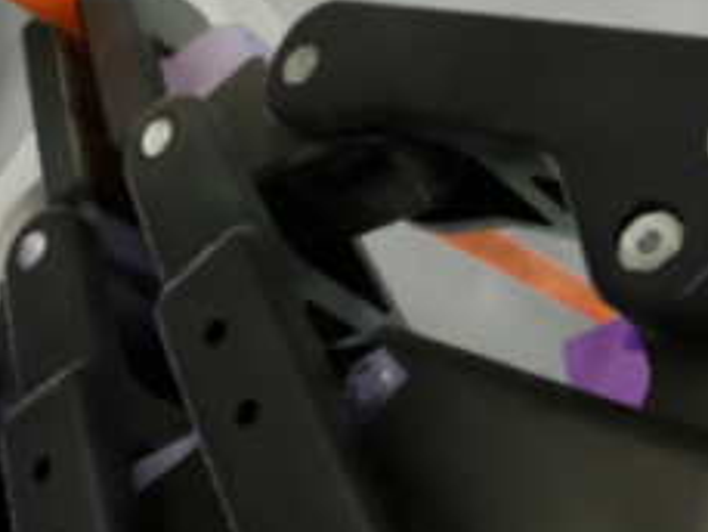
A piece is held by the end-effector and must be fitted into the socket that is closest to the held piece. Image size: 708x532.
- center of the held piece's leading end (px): (604, 309)
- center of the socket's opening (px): (638, 337)
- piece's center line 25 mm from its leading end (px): (569, 290)
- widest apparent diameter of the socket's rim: 34 px
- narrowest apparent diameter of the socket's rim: 27 px
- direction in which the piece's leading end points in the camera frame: [0.39, 0.35, 0.85]
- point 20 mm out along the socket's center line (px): (597, 313)
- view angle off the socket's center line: 37°
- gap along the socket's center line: 11 mm
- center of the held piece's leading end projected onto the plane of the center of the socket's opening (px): (625, 322)
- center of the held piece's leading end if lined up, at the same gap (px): (617, 325)

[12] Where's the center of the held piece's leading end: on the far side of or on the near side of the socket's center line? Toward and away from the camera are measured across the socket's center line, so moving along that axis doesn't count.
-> far side

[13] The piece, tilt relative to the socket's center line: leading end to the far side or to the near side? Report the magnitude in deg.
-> 16° to the far side

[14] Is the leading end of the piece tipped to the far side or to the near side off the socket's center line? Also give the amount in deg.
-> 16° to the far side

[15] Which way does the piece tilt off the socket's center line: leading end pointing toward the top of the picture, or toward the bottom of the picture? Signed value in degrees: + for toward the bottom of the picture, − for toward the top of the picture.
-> -1

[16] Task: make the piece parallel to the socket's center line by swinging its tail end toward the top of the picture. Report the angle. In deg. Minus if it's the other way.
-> 1
